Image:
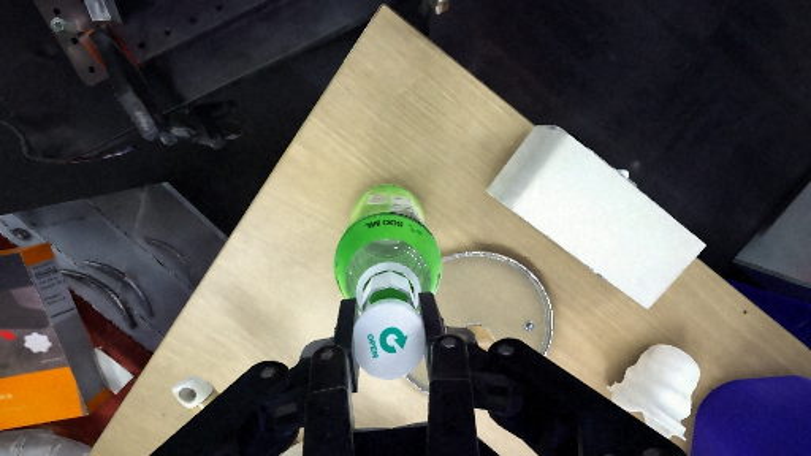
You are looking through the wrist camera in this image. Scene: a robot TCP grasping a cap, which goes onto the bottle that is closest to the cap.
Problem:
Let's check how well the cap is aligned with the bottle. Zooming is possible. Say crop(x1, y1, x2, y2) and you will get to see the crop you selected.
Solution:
crop(310, 220, 480, 390)
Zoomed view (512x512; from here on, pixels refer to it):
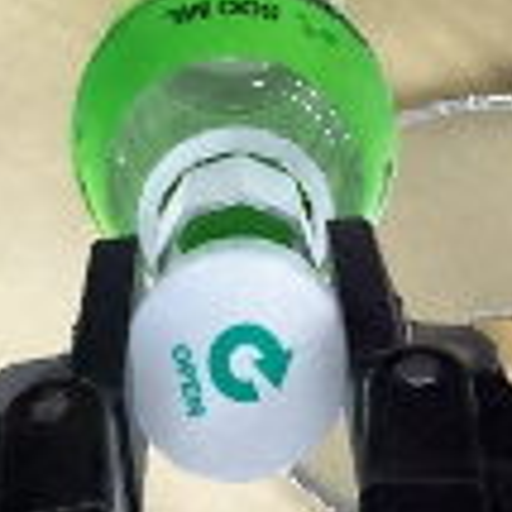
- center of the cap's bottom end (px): (240, 340)
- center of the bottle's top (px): (237, 269)
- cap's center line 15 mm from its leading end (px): (238, 357)
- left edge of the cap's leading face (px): (137, 342)
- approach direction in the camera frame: [-0.05, -0.23, 0.97]
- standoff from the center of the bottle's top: 9 mm
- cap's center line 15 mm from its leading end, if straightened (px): (241, 395)
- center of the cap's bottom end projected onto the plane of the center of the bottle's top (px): (240, 311)
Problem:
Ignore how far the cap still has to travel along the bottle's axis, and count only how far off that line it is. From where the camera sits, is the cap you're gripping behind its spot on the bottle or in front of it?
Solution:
Behind
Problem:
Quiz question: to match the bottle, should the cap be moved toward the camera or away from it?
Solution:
Toward it
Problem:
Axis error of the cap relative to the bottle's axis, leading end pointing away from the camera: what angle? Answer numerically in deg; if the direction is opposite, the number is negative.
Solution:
20
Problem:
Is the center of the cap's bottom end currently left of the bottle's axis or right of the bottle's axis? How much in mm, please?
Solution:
0 mm
